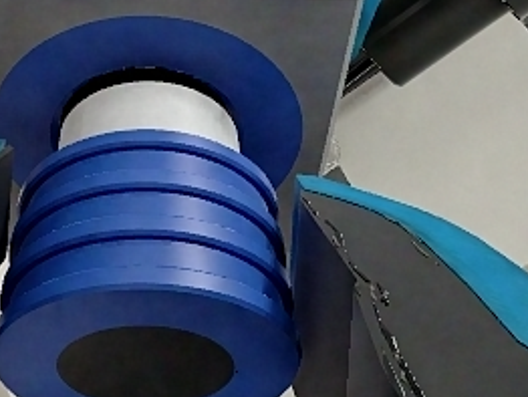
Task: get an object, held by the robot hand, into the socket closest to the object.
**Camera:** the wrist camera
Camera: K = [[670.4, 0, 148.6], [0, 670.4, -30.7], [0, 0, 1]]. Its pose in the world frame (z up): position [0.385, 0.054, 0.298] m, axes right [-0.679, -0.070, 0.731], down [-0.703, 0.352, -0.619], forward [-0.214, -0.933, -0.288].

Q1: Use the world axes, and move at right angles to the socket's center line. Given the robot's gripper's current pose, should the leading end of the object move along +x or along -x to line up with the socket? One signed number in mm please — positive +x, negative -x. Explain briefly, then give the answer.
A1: Move right ≈ -0.5 mm, along [-0.69, -0.06, 0.72]
Move to the far side ≈ 2.6 mm, along [-0.69, -0.21, -0.69]
x: -0.5 × -0.69 + 2.6 × -0.69 = -1.4 mm
Answer: -1.4
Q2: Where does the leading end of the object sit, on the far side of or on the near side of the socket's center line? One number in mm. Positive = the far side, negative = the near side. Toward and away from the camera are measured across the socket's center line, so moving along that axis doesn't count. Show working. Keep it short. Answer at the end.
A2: Leading end at (148, 140), socket at (146, 139)
Gap along the axis ≈ 2.7 mm
Pushed straight in, it lands at (149, 129)
Its miss has a component of 9.8 px to the near side
Scale that way ≈ 3.78 px/mm
Offset = 9.8 / 3.78 = 2.6 mm
Answer: -2.6
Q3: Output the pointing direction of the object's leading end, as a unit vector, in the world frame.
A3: [0.23, -0.96, 0.14]
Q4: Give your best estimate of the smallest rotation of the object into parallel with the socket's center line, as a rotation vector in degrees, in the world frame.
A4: [2, 0, -2]
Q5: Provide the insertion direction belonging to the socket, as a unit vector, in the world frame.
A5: [0.19, -0.97, 0.11]
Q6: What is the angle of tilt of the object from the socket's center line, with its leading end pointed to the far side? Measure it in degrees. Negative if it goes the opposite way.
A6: -3
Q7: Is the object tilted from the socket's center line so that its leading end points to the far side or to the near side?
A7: near side
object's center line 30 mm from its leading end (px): (146, 303)
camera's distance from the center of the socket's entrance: 12.9 cm
